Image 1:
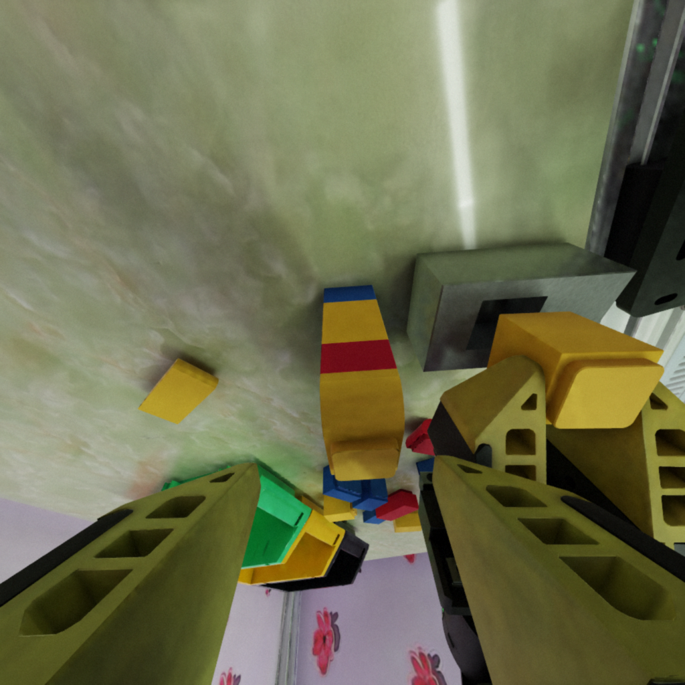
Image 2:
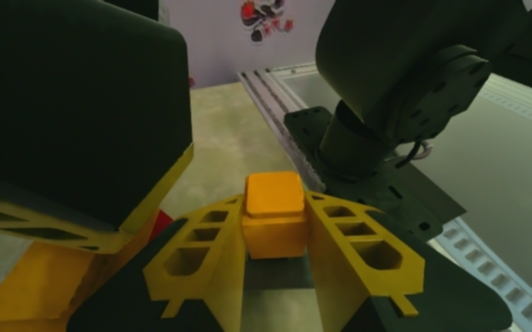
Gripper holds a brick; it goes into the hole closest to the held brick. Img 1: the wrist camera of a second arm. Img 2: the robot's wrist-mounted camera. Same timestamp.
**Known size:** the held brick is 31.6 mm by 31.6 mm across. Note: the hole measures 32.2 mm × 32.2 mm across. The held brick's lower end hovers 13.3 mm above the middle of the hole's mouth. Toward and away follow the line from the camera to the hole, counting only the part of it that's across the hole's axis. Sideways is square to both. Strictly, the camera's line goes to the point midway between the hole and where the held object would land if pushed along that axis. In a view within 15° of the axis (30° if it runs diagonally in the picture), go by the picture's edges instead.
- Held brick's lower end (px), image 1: [525, 342]
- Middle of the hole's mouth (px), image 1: [503, 325]
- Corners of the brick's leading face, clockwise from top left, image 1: [499, 314], [570, 311], [549, 369], [486, 370]
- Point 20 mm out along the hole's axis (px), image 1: [527, 349]
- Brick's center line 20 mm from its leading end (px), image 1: [555, 363]
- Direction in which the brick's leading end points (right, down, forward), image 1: [0.05, -0.44, 0.90]
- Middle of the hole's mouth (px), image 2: [268, 235]
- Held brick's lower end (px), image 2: [275, 232]
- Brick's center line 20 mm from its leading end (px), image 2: [274, 215]
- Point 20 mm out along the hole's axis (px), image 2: [269, 227]
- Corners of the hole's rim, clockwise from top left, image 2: [247, 214], [287, 213], [292, 259], [245, 260]
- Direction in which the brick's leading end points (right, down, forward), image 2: [0.05, 0.76, 0.64]
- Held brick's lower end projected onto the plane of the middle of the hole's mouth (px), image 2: [273, 237]
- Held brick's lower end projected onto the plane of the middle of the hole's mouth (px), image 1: [509, 327]

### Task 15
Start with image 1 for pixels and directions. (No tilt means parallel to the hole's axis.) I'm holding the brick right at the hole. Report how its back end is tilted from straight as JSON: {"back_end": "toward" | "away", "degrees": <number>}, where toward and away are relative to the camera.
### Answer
{"back_end": "toward", "degrees": 11.8}

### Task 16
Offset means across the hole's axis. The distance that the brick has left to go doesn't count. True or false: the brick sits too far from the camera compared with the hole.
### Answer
True

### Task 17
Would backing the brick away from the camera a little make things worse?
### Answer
Yes

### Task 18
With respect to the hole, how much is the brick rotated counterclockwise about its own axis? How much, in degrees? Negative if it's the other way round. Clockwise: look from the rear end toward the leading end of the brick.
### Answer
0.2

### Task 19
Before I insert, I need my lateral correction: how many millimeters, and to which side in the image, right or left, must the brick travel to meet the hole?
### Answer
1.4 mm, left

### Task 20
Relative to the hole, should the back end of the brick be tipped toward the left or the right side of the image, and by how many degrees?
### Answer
Toward the left side, 6.6 degrees

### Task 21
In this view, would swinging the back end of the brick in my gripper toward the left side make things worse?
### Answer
No

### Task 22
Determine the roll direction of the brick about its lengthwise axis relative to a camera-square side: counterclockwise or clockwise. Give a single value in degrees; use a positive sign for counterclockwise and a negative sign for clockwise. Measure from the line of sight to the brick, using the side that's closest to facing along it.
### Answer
35.6
